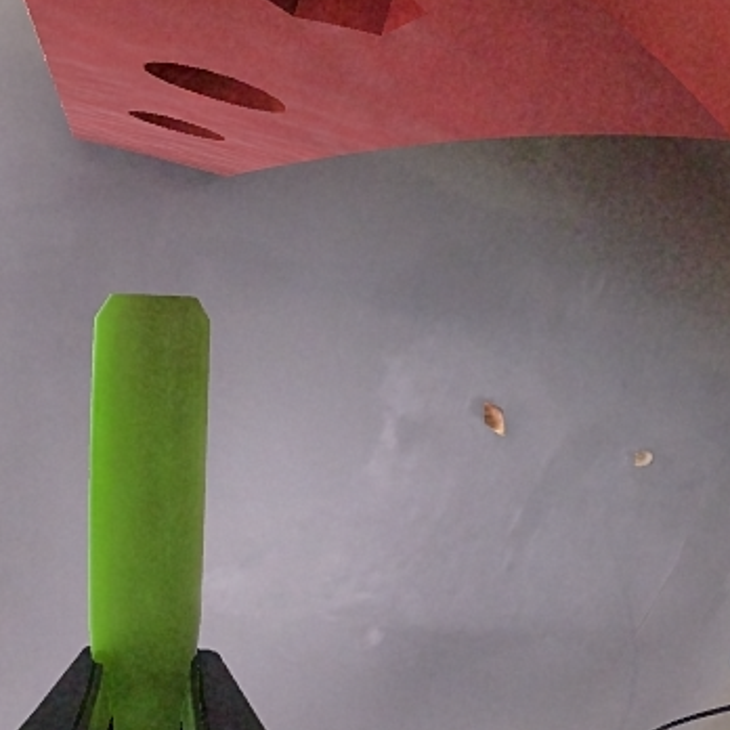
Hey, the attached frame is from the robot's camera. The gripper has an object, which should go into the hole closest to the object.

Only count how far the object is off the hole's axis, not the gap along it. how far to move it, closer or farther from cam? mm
farther, 3.4 mm
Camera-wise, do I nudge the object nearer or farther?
farther
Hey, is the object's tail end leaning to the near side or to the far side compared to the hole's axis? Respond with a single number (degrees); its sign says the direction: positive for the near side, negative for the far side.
8.2
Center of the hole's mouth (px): [216, 87]
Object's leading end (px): [154, 295]
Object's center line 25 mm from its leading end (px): [148, 474]
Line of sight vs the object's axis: 88.7 deg
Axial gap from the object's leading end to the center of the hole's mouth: 30.6 mm
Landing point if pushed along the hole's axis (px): [216, 81]
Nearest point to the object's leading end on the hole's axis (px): [157, 293]
